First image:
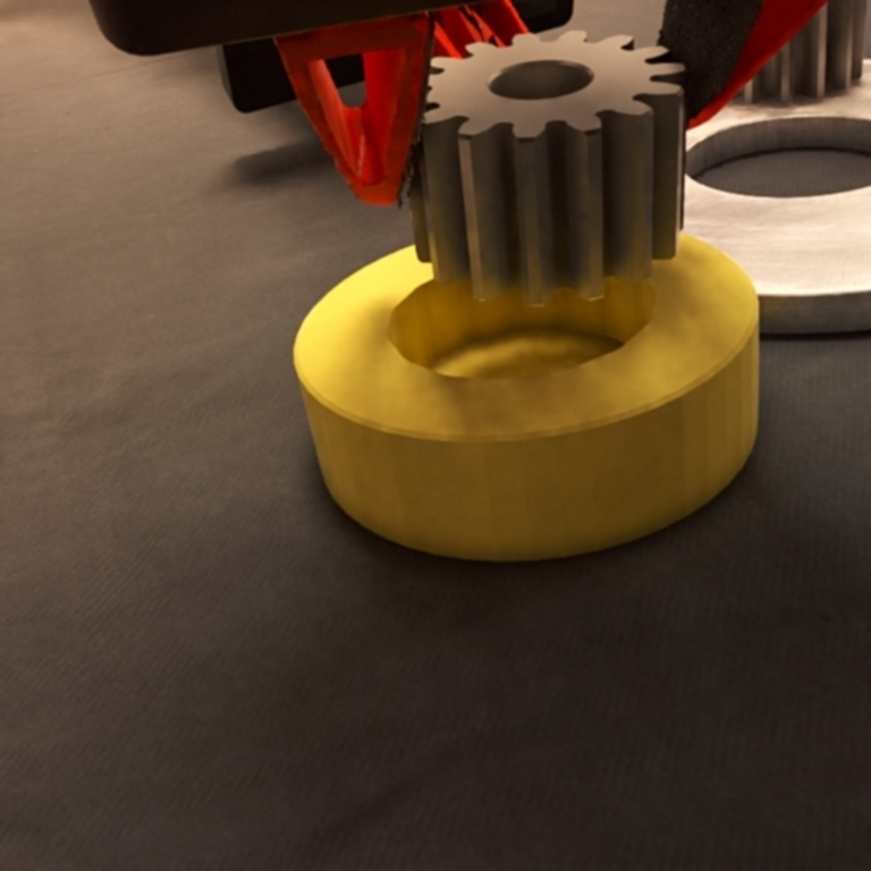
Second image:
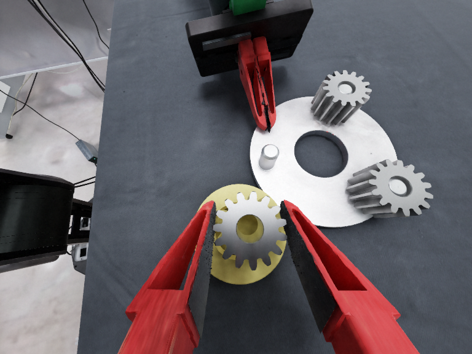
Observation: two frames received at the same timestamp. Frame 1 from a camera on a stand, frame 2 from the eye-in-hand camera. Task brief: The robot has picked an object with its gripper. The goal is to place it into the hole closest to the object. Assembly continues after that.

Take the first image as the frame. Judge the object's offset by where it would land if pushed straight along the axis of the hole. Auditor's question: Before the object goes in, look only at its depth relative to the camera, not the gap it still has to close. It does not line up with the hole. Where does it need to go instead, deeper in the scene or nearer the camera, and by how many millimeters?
Nearer the camera, 5.6 mm

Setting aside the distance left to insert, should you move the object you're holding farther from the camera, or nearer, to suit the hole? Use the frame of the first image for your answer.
Nearer

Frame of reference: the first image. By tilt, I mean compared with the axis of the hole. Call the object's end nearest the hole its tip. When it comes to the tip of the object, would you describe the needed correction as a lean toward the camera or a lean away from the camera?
Toward
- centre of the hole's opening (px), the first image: [519, 309]
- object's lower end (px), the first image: [547, 237]
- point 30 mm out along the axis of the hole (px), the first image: [497, 126]
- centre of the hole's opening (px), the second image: [238, 229]
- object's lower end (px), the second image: [247, 224]
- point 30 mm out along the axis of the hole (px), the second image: [236, 232]
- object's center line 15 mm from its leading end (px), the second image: [248, 226]
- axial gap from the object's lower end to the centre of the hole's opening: 9.2 mm
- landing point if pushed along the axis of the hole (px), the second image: [247, 223]
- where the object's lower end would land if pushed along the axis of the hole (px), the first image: [553, 289]
